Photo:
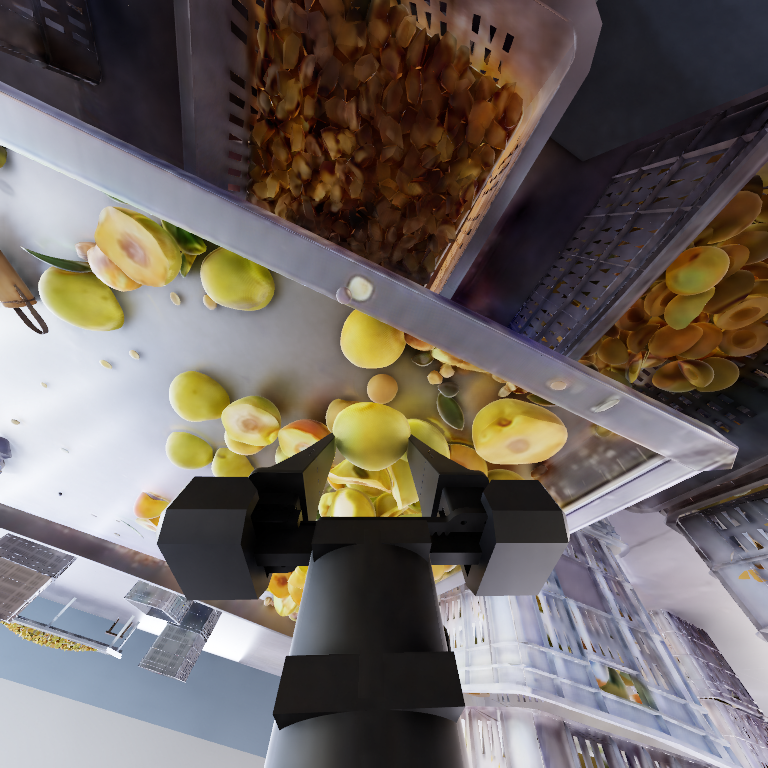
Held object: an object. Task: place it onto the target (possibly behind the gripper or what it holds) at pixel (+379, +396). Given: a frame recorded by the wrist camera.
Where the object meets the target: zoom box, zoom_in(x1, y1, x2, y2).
zoom_in(310, 370, 440, 500)
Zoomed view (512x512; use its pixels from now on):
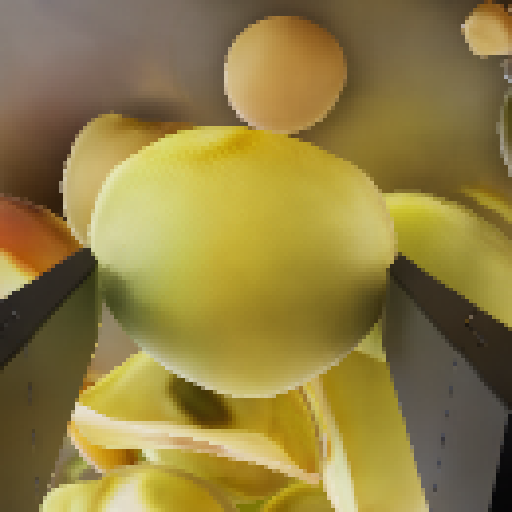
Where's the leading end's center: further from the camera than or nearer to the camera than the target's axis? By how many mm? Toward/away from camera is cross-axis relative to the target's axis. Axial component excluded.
further, 6.5 mm
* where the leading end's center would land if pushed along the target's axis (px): [277, 126]
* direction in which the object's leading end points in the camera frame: [-0.04, -0.44, 0.90]
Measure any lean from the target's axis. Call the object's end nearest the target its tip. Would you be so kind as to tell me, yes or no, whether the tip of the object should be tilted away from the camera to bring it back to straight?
No
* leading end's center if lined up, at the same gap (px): [238, 219]
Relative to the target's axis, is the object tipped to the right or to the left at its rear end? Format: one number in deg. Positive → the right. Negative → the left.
10
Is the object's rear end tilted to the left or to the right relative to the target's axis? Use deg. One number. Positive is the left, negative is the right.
-10
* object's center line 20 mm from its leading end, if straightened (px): [219, 315]
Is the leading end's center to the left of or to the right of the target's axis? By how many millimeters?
right, 2.1 mm
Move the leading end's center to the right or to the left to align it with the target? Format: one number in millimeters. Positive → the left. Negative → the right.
2.1
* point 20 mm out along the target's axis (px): [258, 154]
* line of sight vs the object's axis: 37°
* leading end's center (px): [241, 244]
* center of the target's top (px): [275, 103]
